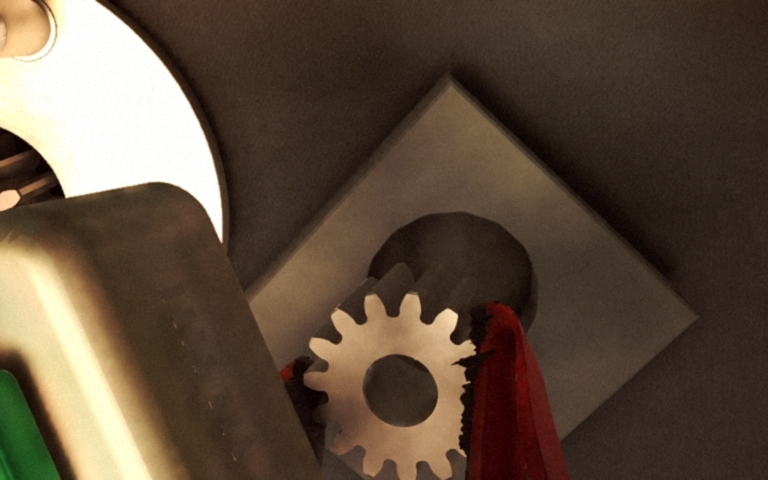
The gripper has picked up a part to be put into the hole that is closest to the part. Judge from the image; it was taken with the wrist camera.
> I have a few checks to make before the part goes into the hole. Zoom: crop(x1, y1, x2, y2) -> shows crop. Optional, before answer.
crop(180, 40, 620, 480)
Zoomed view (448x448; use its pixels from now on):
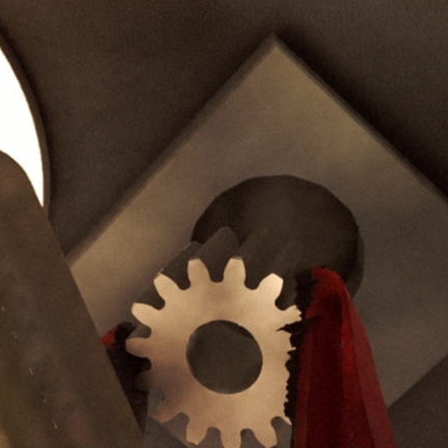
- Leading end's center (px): [250, 314]
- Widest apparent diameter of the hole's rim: 177 px
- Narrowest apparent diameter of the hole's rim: 165 px
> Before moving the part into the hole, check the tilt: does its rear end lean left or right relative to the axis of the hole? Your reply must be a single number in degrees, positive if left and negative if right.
12
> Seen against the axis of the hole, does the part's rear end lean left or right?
Left
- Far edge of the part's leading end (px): [254, 400]
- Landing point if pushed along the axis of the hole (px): [249, 284]
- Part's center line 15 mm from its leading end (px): [235, 338]
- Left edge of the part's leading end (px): [161, 312]
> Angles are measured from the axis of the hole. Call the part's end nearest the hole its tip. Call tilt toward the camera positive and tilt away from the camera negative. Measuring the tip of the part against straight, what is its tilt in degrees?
-4°
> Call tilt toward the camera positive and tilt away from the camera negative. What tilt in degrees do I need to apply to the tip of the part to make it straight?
+4°
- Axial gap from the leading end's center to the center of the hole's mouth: 18.8 mm
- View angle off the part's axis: 23°
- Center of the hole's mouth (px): [276, 260]
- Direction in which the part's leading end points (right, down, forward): [0.26, -0.21, 0.94]
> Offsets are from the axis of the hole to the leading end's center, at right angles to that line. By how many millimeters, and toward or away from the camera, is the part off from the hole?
5.9 mm away from the camera.
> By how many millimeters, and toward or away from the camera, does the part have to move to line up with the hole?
5.9 mm toward the camera.
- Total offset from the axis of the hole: 9.0 mm
